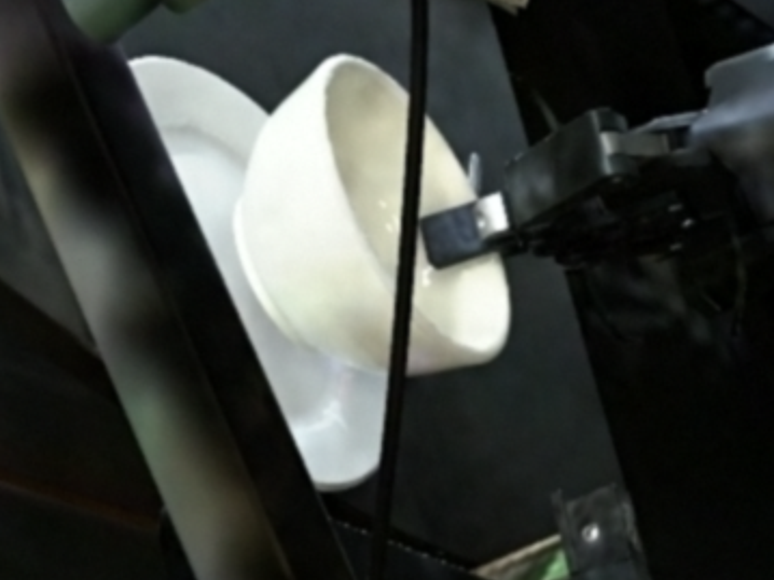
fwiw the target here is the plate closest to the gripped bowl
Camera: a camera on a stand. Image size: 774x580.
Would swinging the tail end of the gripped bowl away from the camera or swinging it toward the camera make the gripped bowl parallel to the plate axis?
toward
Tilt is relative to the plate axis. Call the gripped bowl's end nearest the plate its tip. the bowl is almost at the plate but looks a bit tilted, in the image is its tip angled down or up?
its tip is angled up.
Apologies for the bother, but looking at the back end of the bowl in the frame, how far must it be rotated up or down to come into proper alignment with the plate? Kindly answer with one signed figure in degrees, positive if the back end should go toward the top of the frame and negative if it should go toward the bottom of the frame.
+2°
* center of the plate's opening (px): (253, 266)
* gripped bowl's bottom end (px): (286, 274)
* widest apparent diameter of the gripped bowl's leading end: 182 px
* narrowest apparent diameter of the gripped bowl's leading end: 74 px
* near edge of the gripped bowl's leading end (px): (253, 293)
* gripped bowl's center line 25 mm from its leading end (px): (338, 246)
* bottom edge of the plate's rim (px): (365, 462)
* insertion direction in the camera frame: [-0.73, 0.44, 0.52]
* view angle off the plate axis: 61°
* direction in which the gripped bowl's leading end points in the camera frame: [-0.78, 0.43, 0.45]
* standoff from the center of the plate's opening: 10.1 mm
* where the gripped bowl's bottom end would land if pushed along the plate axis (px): (267, 284)
